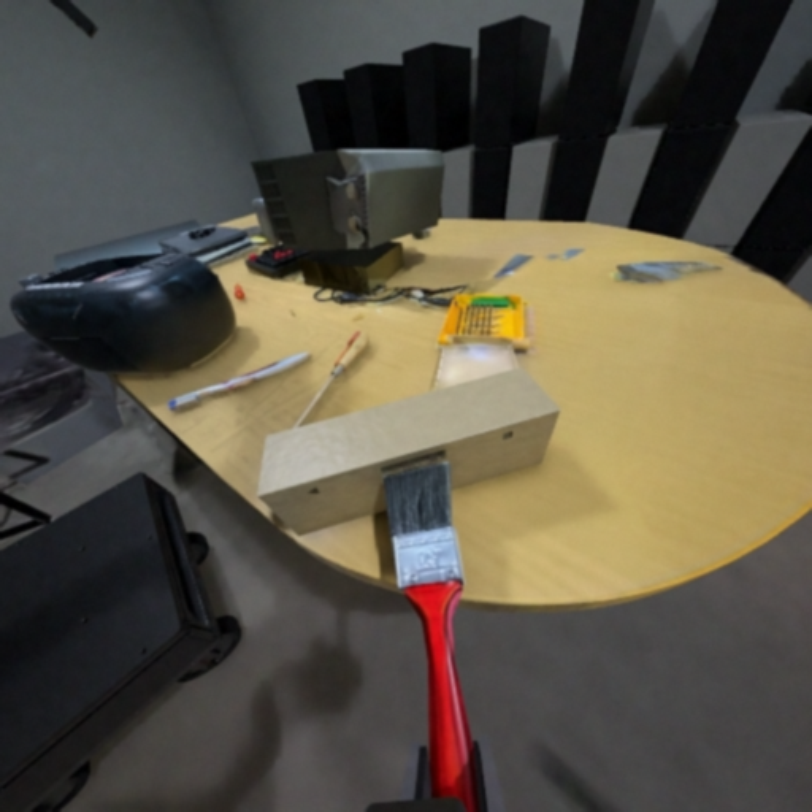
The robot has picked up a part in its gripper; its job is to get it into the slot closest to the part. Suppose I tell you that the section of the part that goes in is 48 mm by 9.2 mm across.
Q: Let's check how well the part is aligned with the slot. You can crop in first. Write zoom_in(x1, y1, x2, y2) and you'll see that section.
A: zoom_in(240, 322, 730, 812)
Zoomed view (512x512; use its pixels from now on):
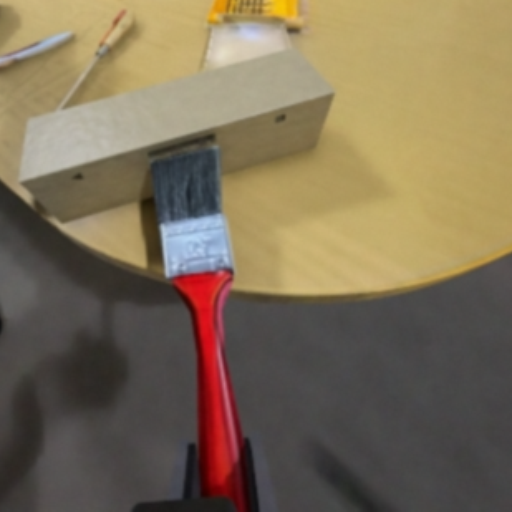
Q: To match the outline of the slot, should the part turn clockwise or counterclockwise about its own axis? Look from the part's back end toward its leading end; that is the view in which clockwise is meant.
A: Clockwise
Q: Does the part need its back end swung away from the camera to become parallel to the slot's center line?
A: No
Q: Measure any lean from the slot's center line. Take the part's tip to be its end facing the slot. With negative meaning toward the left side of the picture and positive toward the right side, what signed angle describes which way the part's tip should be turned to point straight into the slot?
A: -10°
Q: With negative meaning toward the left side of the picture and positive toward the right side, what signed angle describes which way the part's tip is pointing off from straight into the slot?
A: +10°
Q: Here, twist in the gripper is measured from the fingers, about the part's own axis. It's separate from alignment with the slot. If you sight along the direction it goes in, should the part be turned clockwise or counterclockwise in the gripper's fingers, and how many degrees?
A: Clockwise, 7 degrees
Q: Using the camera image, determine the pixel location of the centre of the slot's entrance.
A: (182, 147)
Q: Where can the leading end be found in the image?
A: (185, 155)
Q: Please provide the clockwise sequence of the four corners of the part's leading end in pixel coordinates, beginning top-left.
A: (149, 161), (218, 145), (220, 150), (154, 165)
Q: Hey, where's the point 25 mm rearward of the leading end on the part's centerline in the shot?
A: (190, 192)
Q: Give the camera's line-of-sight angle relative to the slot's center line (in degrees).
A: 56
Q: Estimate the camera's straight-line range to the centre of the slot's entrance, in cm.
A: 21.1 cm
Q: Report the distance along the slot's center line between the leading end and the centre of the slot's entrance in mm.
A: 7.0 mm
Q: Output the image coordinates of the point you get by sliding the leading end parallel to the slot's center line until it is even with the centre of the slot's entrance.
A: (182, 147)
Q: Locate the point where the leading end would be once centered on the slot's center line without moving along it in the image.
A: (184, 155)
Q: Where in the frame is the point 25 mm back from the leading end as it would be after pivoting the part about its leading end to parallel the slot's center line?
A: (195, 188)
